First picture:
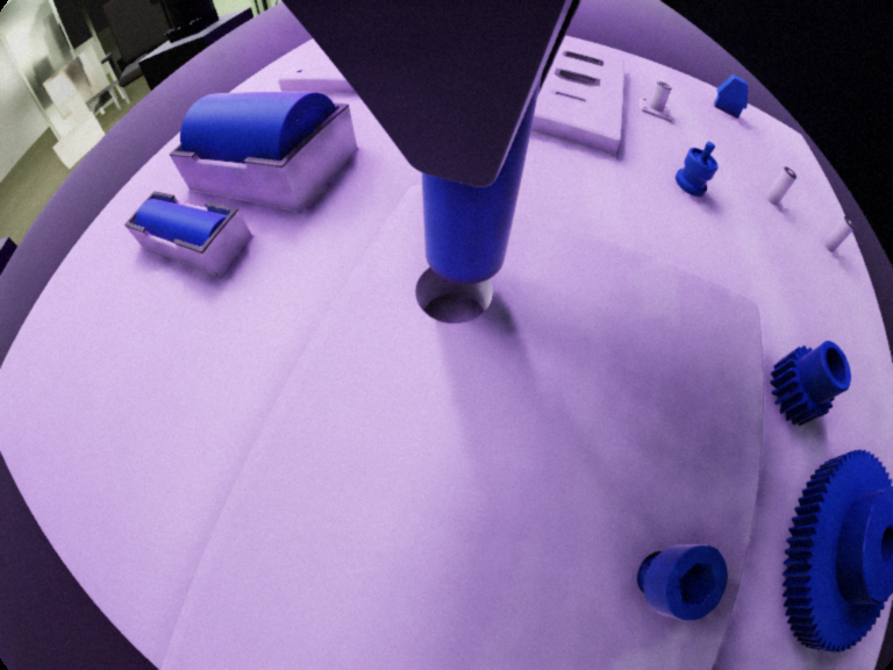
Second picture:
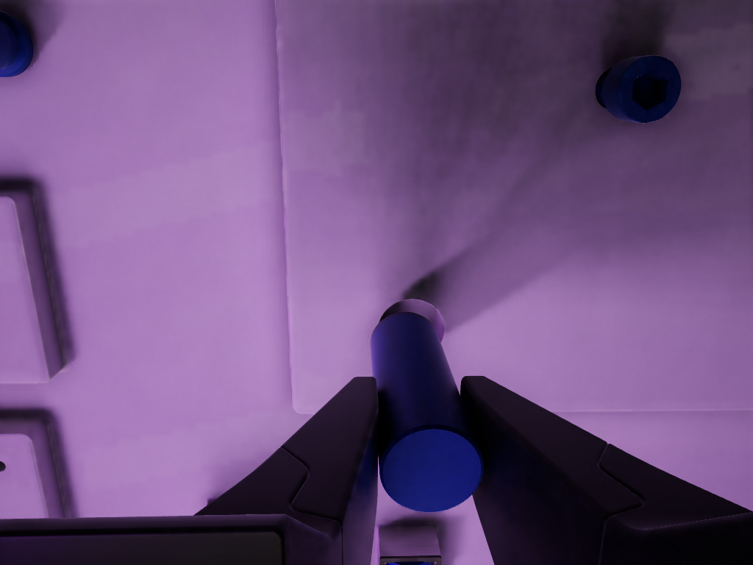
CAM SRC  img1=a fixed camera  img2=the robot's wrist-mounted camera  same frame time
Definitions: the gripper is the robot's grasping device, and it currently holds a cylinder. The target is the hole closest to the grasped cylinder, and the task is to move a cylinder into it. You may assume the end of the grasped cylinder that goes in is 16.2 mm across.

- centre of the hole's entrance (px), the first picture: (454, 290)
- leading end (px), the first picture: (465, 253)
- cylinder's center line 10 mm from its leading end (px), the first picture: (467, 218)
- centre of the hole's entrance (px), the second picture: (411, 330)
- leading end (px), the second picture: (404, 342)
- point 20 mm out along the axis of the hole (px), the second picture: (419, 367)
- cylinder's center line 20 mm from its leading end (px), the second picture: (411, 383)
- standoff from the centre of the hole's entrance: 10 mm
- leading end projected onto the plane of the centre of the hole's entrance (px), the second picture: (401, 325)
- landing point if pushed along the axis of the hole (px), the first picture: (463, 282)
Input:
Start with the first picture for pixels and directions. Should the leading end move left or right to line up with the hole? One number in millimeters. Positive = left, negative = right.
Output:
+2
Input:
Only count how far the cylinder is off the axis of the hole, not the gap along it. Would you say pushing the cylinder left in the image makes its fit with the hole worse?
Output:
No
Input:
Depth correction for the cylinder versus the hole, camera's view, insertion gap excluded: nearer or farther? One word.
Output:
nearer
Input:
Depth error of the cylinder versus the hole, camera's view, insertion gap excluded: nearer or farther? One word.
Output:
farther
